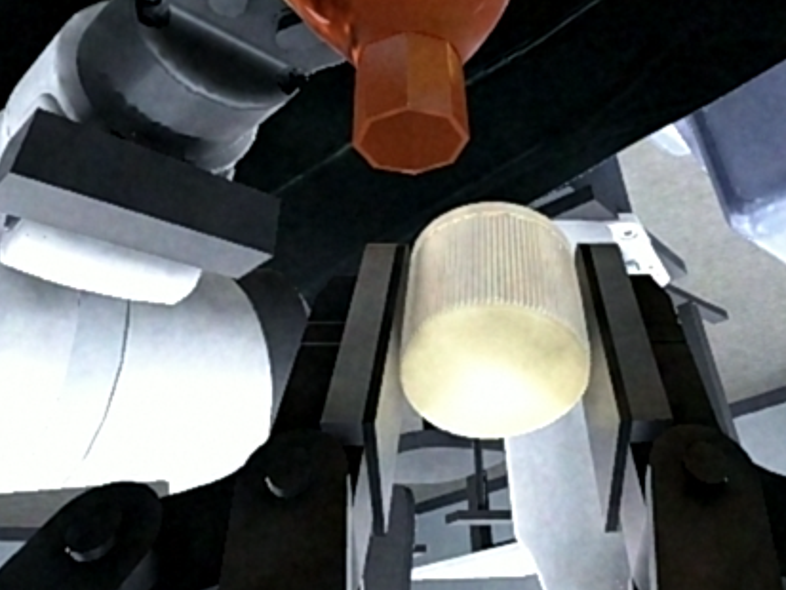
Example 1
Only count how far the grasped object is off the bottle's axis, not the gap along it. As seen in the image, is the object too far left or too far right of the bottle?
Too far right
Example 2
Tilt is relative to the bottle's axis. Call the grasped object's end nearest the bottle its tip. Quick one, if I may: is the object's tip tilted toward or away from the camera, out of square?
Away
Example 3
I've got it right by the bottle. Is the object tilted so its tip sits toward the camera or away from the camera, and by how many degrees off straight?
Tip away from the camera, 24°
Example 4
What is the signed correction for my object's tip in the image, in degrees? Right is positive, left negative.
-5°
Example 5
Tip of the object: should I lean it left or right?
Left.
